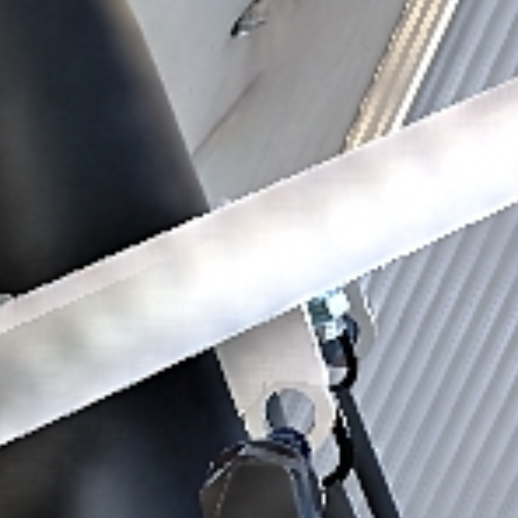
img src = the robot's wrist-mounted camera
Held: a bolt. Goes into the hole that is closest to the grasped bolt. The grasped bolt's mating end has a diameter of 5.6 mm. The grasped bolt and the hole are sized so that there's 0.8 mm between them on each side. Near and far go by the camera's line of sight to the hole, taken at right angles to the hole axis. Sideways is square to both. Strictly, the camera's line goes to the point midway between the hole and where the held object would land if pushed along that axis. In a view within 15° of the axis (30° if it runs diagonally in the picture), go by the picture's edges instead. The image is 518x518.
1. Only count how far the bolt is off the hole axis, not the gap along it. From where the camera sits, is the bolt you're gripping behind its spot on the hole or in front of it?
In front
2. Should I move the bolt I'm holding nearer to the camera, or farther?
I should move it farther.
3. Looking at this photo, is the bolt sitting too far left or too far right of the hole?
It's sitting too far right.
